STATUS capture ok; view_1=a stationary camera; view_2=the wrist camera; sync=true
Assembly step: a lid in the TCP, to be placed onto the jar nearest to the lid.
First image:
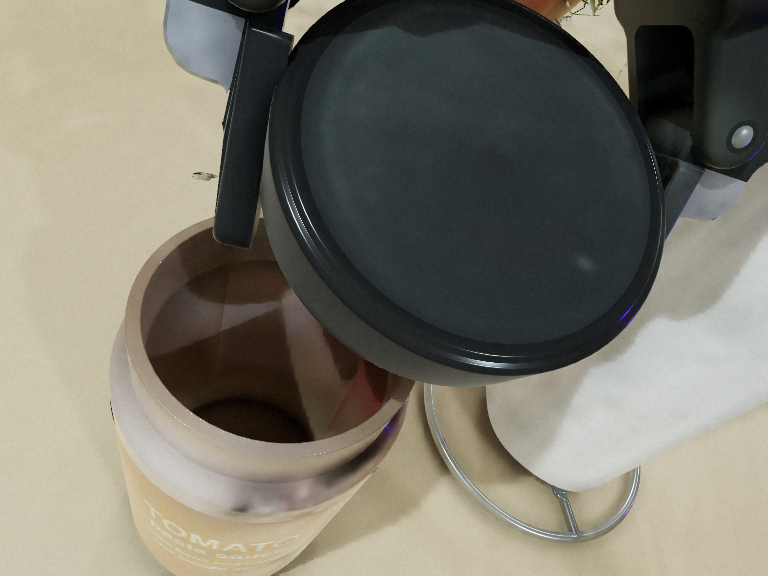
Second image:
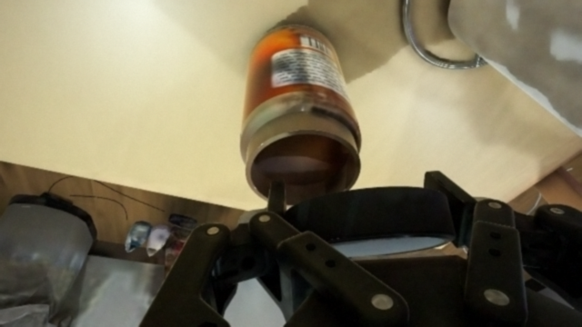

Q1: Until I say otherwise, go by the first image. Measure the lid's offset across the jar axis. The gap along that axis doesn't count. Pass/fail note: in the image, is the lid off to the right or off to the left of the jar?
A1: Off to the right
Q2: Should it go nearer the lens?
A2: Yes
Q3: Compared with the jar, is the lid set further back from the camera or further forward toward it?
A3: Further back
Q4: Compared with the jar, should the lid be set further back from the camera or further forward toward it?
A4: Further forward
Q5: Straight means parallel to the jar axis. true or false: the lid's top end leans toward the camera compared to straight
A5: true
